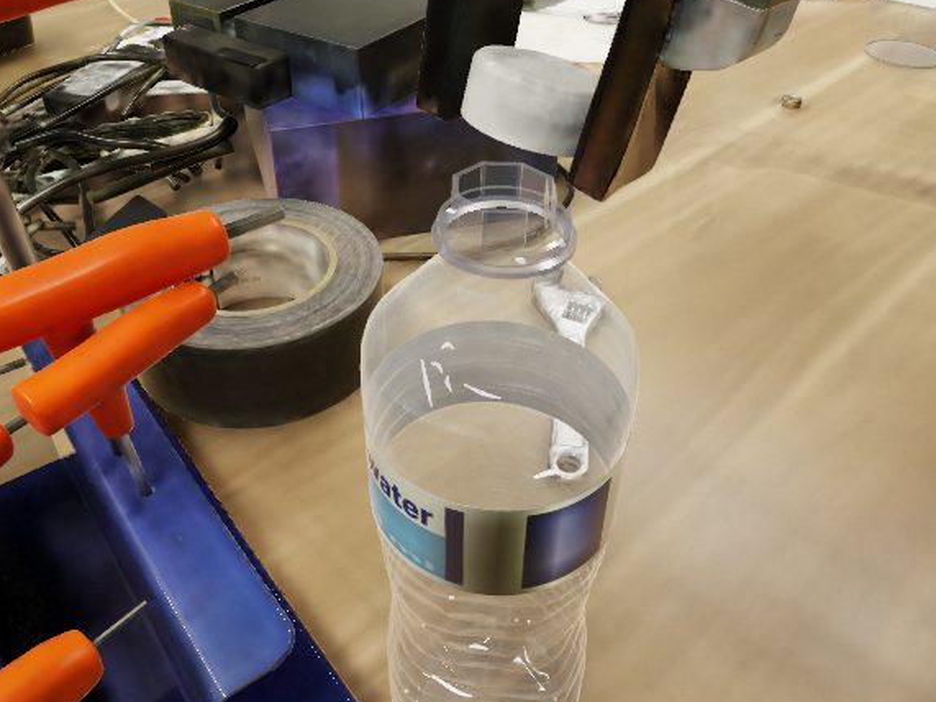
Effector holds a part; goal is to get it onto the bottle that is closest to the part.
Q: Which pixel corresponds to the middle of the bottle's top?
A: (504, 186)
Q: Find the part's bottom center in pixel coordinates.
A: (530, 127)
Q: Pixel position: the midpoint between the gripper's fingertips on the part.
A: (528, 144)
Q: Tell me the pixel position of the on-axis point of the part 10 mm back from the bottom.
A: (547, 75)
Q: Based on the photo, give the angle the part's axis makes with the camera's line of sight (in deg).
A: 74.0
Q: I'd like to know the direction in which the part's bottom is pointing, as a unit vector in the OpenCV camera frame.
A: [-0.24, 0.85, 0.48]
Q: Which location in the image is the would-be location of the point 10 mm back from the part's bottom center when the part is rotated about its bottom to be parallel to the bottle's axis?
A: (534, 75)
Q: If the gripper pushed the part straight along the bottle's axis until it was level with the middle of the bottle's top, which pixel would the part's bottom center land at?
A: (524, 193)
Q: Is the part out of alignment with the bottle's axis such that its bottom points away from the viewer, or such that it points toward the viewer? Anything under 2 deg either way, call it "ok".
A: toward
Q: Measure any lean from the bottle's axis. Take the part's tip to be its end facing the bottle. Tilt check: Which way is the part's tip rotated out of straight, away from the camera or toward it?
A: The tip is rotated 8.8° toward the camera.
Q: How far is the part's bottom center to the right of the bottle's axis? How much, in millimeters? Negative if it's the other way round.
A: 4.2
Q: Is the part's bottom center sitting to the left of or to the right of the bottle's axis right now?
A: right
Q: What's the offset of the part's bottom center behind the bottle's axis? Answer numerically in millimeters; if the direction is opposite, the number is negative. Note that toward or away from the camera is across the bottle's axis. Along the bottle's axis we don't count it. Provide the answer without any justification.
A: -2.5
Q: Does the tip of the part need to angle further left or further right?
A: Further right
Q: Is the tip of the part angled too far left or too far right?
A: Too far left
